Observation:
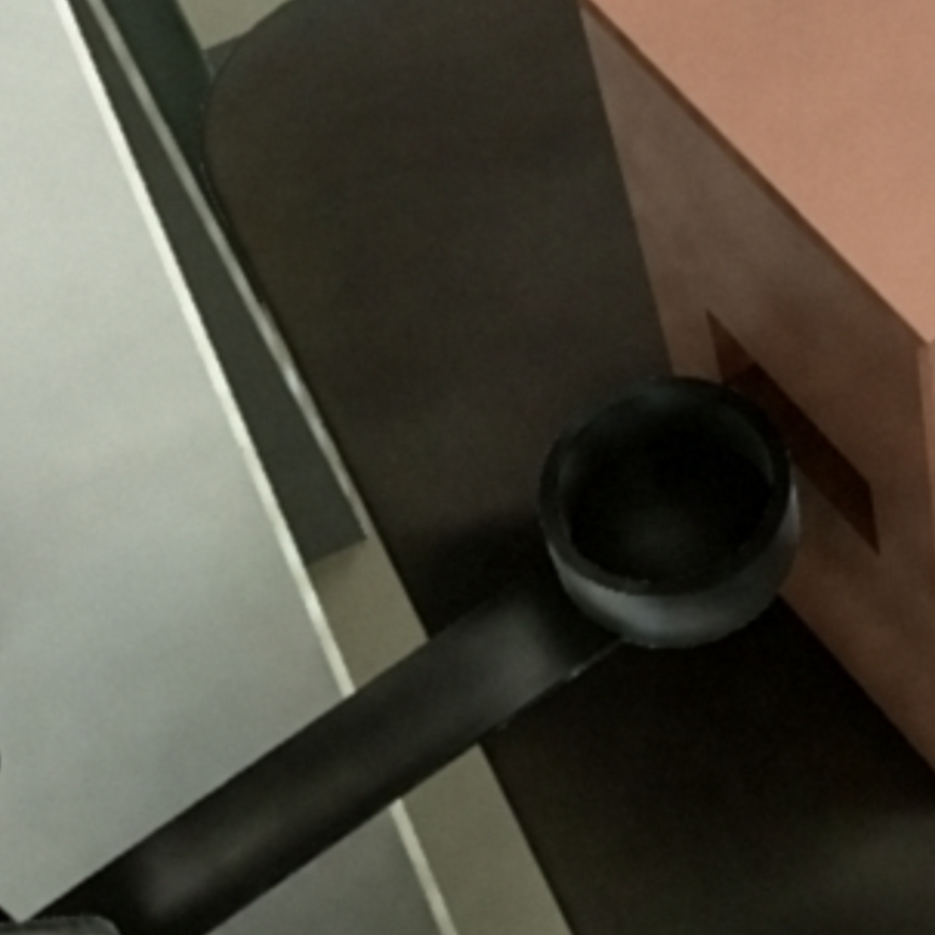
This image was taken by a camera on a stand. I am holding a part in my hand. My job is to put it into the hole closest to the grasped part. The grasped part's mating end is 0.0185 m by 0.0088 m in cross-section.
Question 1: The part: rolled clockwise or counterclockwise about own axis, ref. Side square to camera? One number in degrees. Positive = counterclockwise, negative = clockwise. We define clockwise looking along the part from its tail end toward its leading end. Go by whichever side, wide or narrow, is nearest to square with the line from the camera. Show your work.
Across its leading end, its midline runs from (731, 397) to (811, 485)
Square to the camera, that would run from (733, 386) to (809, 494)
So it's rolled about 27° counterclockwise
=> +27
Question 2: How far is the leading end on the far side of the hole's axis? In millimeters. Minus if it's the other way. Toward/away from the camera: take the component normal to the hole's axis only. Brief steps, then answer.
Leading end at (771, 440), hole at (792, 432)
Gap along the axis ≈ 1.3 mm
Pushed straight in, it lands at (785, 431)
Its miss has a component of 5.8 px away from the camera
Scale that way ≈ 3.36 px/mm
Offset = 5.8 / 3.36 = 1.7 mm
=> +1.7
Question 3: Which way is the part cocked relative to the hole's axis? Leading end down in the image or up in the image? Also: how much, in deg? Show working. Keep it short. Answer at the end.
Leading end at (771, 440)
50 mm back along its center line: (219, 833)
If it were straight, that would be at (214, 826)
The difference has a component of 8.6 px down in the image
At about 13.97 px/mm, that's 8.6 / 13.97 = 0.6 mm
Its tail end leans asin(0.6 / 50) = 1° that way, so its leading end points up in the image
=> up, 1°
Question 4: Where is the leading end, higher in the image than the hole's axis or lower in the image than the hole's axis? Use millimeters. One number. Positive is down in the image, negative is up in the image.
-0.4
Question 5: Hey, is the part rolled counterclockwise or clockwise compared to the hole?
clockwise
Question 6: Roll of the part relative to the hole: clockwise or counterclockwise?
clockwise
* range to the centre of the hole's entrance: 18.0 cm
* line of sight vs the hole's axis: 75°
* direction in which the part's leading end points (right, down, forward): [0.79, -0.58, 0.17]
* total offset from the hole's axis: 1.8 mm
